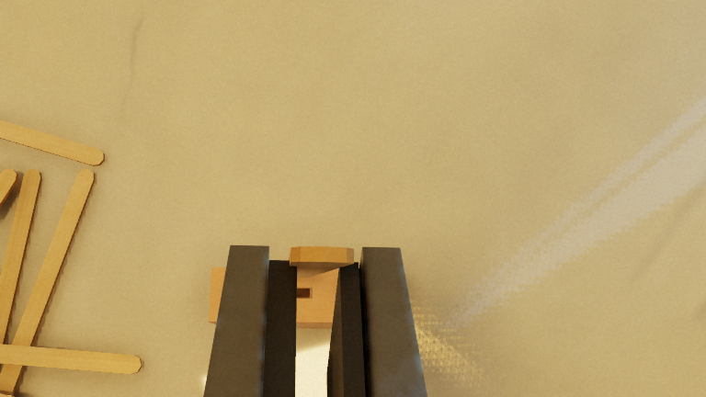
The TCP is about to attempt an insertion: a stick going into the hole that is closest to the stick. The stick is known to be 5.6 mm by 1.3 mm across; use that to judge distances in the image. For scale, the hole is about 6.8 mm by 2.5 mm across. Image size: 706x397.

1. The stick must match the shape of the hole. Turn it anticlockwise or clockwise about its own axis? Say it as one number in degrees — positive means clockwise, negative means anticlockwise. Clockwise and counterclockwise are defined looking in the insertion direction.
0
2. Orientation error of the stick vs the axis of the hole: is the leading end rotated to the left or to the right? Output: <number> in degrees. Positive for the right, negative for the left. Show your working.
Leading end at (296,275)
50 mm back along its center line: (301,272)
If it were straight, that would be at (267,245)
The difference has a component of 33.5 px to the right
At about 4.95 px/mm, that's 33.5 / 4.95 = 6.8 mm
Its rear end leans asin(6.8 / 50) = 8° that way, so its leading end points to the left
Final answer: -8
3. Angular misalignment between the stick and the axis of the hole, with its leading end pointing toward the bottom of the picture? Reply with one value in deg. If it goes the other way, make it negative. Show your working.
Leading end at (296,275)
50 mm back along its center line: (301,272)
If it were straight, that would be at (267,245)
The difference has a component of 26.7 px toward the bottom of the picture
At about 4.94 px/mm, that's 26.7 / 4.94 = 5.4 mm
Its rear end leans asin(5.4 / 50) = 6° that way, so its leading end points toward the top of the picture
Final answer: -6
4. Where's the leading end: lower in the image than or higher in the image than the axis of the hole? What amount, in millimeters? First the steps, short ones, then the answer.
Leading end at (296,275), hole at (297,292)
Gap along the axis ≈ 2.2 mm
Pushed straight in, it lands at (297,276)
Its miss has a component of 16.6 px toward the top of the picture
Scale that way ≈ 3.72 px/mm
Offset = 16.6 / 3.72 = 4.5 mm
Final answer: Higher, 4.5 mm
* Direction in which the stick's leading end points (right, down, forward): [-0.09, 0.11, 0.99]
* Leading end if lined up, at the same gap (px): (296,292)
